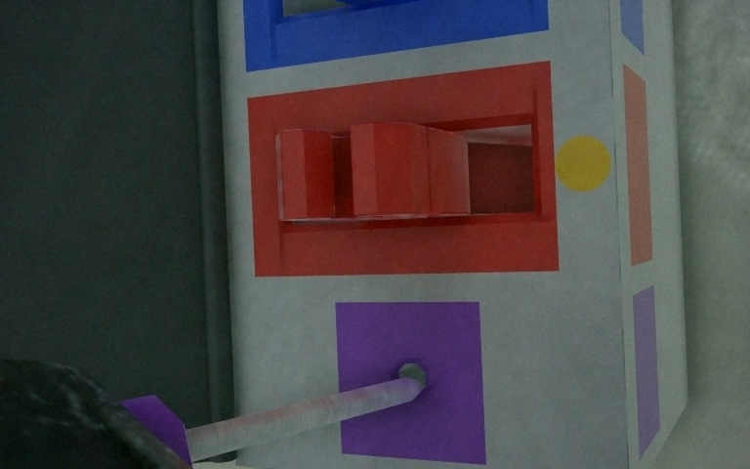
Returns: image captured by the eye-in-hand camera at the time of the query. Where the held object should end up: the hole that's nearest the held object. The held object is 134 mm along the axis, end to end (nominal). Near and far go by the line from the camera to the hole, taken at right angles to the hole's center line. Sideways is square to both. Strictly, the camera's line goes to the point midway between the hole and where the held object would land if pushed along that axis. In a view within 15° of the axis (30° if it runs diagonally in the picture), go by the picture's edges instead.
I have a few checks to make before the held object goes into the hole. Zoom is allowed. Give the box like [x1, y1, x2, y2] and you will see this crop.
[340, 280, 500, 440]
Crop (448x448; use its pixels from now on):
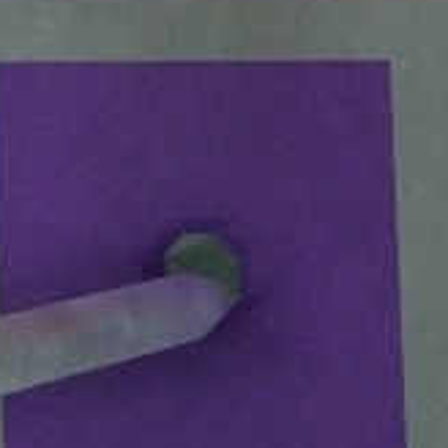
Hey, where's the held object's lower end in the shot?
[218, 298]
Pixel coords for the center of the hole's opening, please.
[190, 282]
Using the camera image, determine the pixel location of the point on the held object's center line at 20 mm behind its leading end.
[57, 340]
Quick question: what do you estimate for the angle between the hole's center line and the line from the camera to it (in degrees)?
26°
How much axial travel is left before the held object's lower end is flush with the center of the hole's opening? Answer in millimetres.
1.5 mm
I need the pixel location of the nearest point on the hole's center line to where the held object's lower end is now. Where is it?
[182, 285]
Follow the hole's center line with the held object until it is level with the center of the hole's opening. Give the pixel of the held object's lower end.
[225, 295]
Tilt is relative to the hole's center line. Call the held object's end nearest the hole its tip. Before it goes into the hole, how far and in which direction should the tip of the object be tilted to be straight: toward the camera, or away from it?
10° away from the camera
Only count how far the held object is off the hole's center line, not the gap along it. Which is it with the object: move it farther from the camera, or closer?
Move it farther from the camera, 2.3 mm.
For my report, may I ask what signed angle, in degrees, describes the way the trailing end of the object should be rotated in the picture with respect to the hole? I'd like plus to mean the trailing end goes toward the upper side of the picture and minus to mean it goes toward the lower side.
-6°
